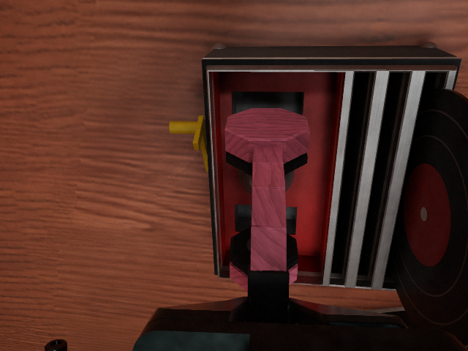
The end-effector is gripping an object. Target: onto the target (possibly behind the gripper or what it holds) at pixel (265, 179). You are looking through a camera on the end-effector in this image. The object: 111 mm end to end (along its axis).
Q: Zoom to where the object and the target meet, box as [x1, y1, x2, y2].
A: [150, 80, 400, 330]
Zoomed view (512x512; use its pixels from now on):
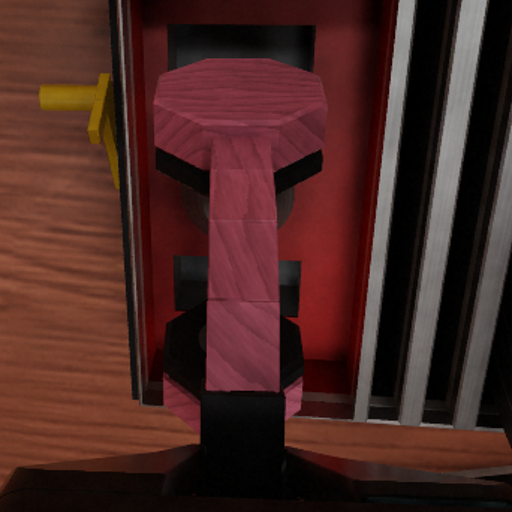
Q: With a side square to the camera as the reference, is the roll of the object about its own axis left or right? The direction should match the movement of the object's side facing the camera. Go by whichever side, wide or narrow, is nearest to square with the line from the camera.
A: right
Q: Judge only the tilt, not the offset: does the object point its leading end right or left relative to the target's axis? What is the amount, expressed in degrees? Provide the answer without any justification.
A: 4° left
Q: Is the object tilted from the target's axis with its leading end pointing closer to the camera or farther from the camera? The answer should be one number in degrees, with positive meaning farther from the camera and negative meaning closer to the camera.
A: -3
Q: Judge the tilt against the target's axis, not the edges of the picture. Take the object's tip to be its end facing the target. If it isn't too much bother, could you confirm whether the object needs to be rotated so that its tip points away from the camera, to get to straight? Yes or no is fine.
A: Yes
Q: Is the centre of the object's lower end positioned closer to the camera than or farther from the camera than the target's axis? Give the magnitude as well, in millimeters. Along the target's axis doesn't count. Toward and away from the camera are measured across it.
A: 1.7 mm farther
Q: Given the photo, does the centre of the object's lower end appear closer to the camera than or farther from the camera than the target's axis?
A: farther
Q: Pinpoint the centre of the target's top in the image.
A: [236, 204]
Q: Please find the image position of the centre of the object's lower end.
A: [234, 216]
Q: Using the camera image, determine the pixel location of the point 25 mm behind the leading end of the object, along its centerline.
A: [235, 261]
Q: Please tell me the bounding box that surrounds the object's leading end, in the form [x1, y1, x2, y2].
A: [201, 57, 275, 345]
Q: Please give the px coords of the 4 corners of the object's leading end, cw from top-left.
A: [201, 57], [275, 57], [260, 345], [201, 344]
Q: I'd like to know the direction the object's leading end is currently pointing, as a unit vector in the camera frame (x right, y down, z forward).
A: [0.06, -0.51, 0.86]
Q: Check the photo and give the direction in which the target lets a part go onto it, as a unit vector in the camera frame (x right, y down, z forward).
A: [0.13, -0.45, 0.89]
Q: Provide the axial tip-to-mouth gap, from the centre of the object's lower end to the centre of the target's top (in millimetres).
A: 5.6
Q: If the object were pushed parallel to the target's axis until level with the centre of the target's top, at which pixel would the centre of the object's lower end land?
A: [235, 208]
